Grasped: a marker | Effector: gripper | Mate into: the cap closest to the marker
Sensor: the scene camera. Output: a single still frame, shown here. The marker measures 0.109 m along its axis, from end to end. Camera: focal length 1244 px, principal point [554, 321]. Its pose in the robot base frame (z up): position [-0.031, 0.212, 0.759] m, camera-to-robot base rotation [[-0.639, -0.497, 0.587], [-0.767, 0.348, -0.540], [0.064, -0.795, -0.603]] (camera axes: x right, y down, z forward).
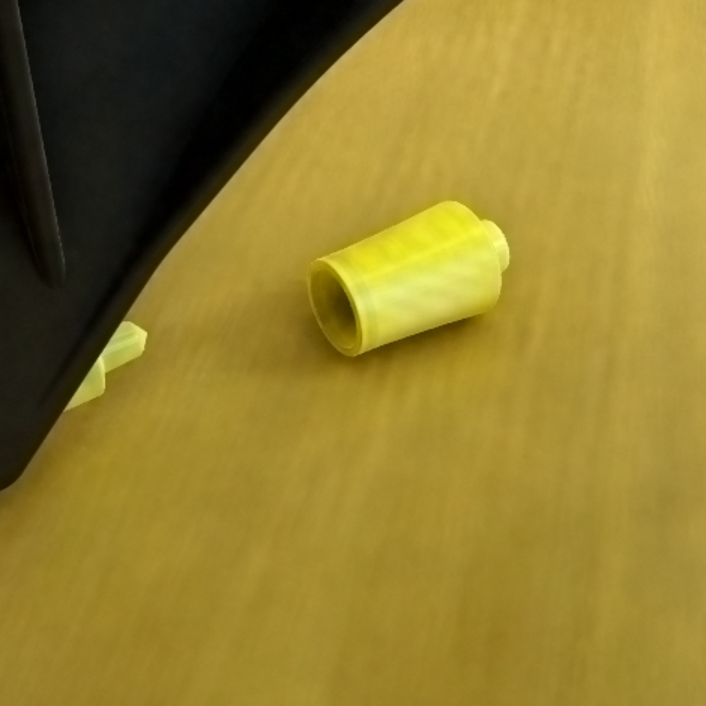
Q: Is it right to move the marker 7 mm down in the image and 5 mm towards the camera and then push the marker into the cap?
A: Yes. It's already straight, so go ahead.
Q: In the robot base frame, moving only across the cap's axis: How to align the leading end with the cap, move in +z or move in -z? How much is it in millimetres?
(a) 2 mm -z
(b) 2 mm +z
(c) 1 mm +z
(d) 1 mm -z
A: a
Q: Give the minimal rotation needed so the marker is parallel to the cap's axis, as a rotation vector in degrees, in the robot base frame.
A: [-1, 0, -1]
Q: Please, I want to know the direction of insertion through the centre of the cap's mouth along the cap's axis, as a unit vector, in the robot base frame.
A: [0.00, -1.00, 0.00]
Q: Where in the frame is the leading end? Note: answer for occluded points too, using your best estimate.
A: [147, 332]
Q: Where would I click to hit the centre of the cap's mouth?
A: [333, 308]
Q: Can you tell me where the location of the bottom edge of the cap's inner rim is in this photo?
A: [349, 348]
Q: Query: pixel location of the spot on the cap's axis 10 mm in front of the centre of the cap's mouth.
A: [274, 332]
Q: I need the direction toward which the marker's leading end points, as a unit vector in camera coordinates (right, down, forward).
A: [0.76, -0.35, 0.56]
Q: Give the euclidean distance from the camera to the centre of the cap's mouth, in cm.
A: 19.0 cm
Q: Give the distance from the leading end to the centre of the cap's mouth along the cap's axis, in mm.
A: 26 mm
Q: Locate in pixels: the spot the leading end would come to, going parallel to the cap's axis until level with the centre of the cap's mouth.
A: [305, 273]
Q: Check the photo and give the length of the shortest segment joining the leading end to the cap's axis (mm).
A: 8 mm
